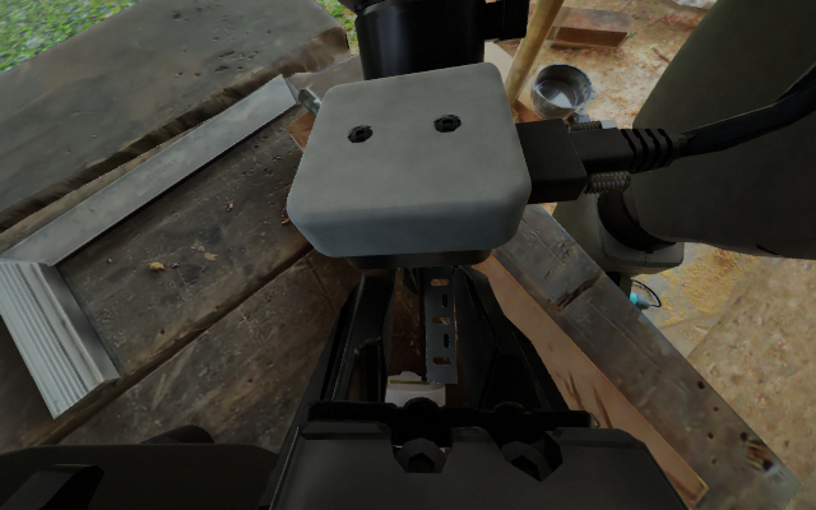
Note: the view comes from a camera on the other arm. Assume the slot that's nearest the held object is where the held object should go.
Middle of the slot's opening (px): x=410, y=382
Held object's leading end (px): x=439, y=381
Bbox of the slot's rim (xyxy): [389, 380, 432, 385]
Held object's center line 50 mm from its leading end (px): x=436, y=302
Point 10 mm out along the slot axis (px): x=411, y=366
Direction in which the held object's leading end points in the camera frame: [0.01, 0.99, -0.16]
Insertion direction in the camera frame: [-0.05, 0.97, -0.23]
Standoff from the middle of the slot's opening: 0.27 cm
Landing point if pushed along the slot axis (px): x=439, y=386
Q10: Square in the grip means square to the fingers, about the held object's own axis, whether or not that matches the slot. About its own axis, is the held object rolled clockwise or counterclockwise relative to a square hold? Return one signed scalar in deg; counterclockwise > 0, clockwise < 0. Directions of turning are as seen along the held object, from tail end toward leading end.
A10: -5
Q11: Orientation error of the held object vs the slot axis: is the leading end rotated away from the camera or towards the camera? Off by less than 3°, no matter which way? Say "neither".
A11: Away
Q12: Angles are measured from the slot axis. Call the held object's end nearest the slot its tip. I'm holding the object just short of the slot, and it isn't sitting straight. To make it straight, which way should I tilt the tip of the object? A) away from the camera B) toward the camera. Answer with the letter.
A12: B
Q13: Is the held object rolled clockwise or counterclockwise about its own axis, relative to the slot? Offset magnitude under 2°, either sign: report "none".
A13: Clockwise
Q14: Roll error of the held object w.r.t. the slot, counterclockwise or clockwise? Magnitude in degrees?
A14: Clockwise, 16°
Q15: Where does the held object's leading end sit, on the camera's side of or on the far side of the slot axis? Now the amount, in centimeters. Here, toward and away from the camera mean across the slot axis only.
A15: Can't tell exactly from this view: somewhere between 0.80 cm to the camera's side and 0.70 cm to the far side. I'd look again from closer, or from another side.
